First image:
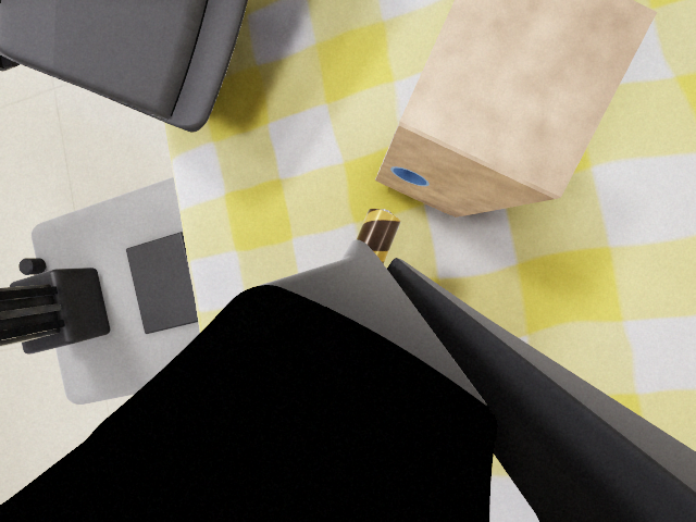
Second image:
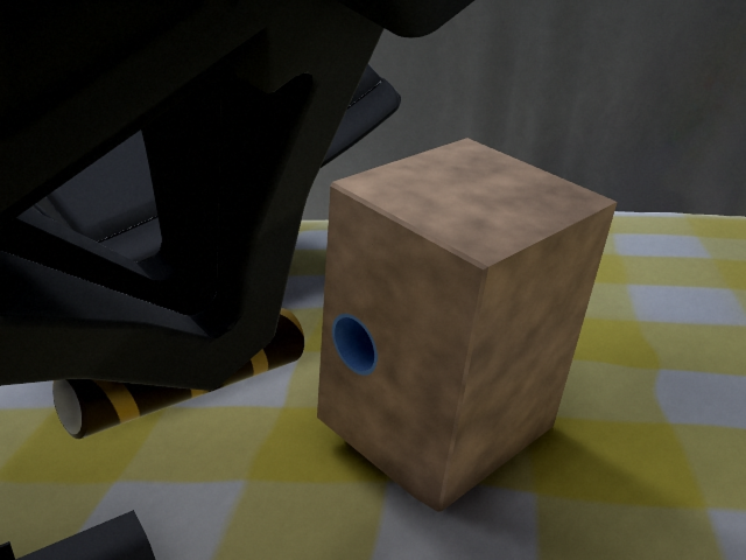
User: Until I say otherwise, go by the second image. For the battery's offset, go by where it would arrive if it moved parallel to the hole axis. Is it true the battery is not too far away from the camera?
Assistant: Yes

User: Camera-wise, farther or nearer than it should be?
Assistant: Nearer

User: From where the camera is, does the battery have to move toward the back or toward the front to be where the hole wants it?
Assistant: back

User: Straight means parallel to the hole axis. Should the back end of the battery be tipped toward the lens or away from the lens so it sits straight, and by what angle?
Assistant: Away from the lens, 8.1°

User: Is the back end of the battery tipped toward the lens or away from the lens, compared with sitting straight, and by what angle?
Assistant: Toward the lens, 8.1°

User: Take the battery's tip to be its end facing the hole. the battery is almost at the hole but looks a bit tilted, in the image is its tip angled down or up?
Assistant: its tip is angled down.

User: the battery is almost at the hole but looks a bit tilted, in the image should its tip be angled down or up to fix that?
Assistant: its tip should be angled up.

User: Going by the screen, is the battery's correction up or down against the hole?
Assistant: The correction is down on the screen.
